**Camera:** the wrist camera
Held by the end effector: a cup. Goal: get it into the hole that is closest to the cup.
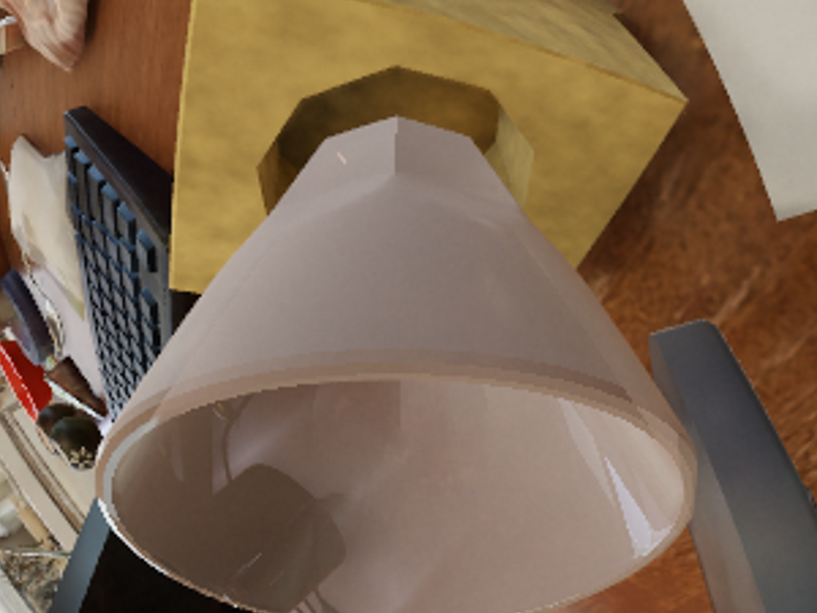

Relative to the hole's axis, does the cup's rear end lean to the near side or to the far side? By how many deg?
near side, 7°
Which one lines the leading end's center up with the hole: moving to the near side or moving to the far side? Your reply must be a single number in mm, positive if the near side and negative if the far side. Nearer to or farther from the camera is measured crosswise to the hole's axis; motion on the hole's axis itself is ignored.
-0.2
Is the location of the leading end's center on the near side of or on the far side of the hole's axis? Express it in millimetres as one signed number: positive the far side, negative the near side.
-0.2
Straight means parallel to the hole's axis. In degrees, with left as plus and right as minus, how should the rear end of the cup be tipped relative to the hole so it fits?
-4°
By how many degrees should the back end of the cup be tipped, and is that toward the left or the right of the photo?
4°, toward the right.
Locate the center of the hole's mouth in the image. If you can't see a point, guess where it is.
(397, 192)
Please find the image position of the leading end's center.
(398, 213)
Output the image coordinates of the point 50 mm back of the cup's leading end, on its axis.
(397, 494)
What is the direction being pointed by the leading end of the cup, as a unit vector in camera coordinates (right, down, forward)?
[0.01, -0.65, 0.76]
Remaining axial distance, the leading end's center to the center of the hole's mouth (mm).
5.6 mm
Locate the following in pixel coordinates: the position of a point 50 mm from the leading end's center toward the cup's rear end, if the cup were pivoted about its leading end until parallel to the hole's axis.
(435, 514)
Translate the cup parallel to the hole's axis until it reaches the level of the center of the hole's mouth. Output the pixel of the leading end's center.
(396, 191)
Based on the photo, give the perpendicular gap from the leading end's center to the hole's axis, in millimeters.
0.3 mm
